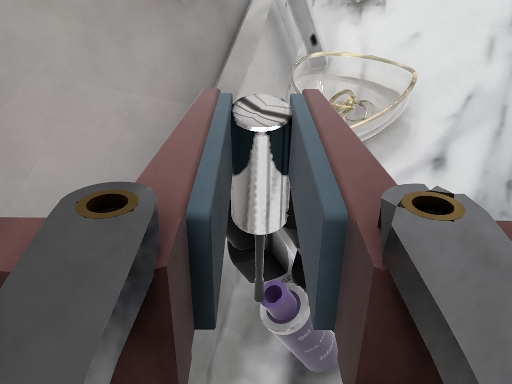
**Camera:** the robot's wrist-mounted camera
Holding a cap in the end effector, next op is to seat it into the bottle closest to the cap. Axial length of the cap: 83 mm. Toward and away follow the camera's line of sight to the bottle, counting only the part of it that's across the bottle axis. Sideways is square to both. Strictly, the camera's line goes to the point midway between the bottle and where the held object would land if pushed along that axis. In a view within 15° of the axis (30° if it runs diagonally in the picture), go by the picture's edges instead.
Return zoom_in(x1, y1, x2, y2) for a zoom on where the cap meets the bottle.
zoom_in(170, 220, 290, 340)
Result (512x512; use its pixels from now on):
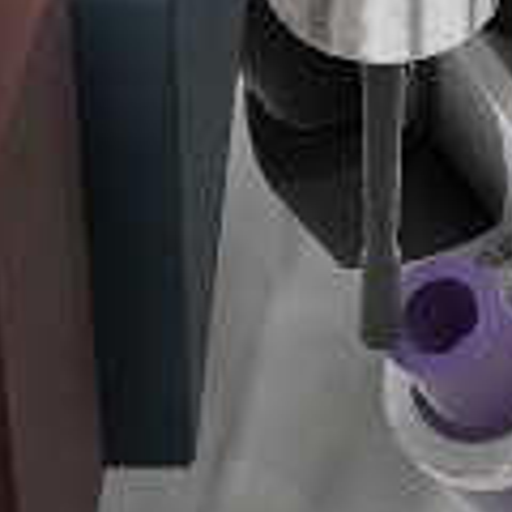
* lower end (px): (380, 330)
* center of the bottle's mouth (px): (439, 315)
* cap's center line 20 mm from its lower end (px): (381, 199)
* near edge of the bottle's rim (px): (463, 342)
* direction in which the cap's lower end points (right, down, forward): [0.00, 0.68, 0.73]
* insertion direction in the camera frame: [0.39, 0.59, 0.70]
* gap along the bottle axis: 2.5 mm
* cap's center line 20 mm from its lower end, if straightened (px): (282, 221)
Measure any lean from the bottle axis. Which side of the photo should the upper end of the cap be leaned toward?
The left.
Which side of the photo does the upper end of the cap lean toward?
The right.
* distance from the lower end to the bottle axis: 4.8 mm
